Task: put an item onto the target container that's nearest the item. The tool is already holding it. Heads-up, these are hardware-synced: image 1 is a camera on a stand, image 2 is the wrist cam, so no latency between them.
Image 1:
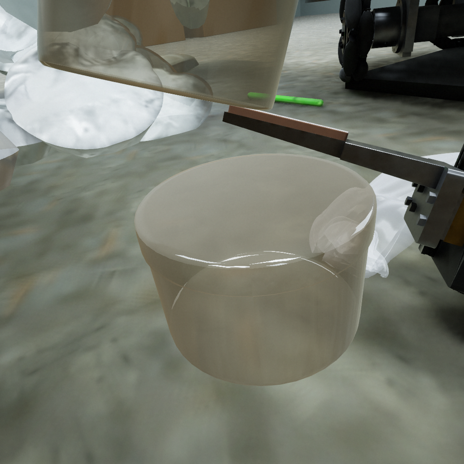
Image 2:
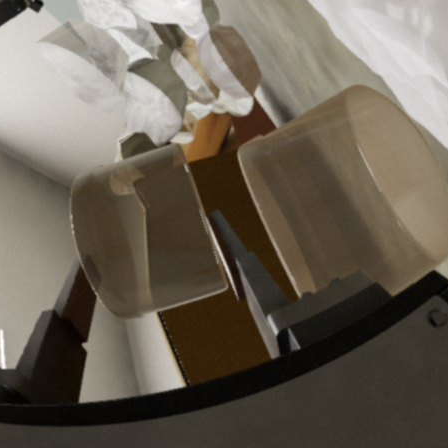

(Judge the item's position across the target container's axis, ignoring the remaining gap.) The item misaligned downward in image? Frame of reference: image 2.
No

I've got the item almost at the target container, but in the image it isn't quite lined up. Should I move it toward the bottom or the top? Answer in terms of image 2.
bottom

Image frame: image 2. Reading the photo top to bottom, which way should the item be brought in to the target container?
Toward the bottom

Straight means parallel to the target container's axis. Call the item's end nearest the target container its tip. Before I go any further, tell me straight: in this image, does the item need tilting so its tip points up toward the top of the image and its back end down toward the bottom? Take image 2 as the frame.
Yes

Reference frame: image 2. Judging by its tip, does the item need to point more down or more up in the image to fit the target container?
up

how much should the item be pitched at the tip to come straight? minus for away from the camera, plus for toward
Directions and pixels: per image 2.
+20°

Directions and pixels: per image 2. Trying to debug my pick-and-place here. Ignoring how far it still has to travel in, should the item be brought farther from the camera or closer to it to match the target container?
Closer
